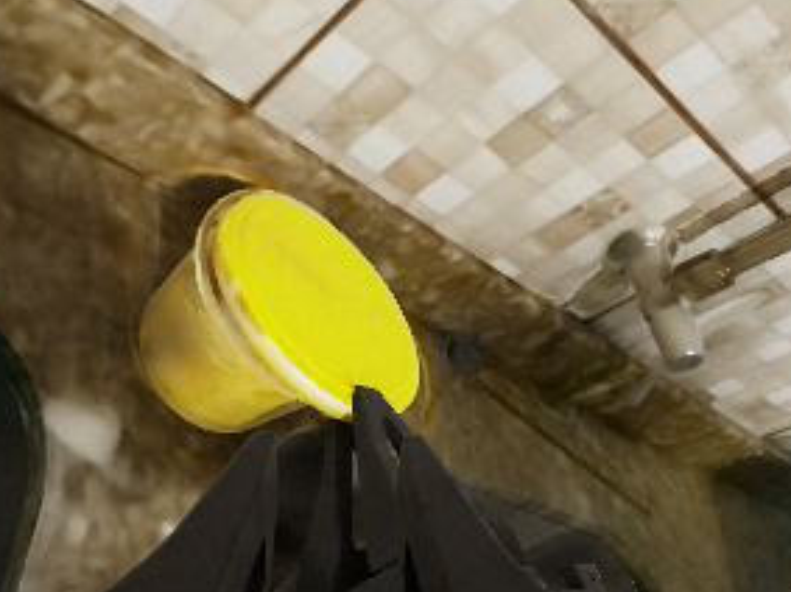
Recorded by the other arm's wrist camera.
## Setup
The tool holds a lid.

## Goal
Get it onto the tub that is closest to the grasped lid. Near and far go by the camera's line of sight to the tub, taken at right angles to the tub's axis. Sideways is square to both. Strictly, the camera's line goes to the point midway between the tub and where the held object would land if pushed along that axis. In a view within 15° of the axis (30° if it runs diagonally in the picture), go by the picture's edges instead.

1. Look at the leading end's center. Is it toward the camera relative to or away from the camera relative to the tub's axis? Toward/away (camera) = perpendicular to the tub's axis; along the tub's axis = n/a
Toward
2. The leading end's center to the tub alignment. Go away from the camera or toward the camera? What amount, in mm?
Away, 15.2 mm
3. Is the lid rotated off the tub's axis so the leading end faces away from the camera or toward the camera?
Toward
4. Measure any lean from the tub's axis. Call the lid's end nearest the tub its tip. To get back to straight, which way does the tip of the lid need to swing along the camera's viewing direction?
Away from the camera
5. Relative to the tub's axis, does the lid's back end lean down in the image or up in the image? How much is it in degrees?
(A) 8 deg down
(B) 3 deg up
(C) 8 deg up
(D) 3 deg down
B
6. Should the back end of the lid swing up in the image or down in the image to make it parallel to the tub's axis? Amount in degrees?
Down, 3 deg
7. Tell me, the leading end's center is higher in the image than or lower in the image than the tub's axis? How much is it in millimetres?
Lower, 11.2 mm
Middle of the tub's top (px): (302, 288)
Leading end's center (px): (317, 307)
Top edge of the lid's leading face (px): (236, 205)
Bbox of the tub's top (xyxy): [198, 187, 386, 402]
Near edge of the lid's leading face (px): (255, 352)
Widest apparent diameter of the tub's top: 240 px
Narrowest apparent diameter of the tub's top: 154 px
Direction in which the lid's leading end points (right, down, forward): [-0.71, 0.59, 0.39]
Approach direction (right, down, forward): [-0.68, 0.49, 0.54]
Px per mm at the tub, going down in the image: 2.1
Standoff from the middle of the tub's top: 13.0 mm
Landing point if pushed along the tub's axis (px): (298, 320)
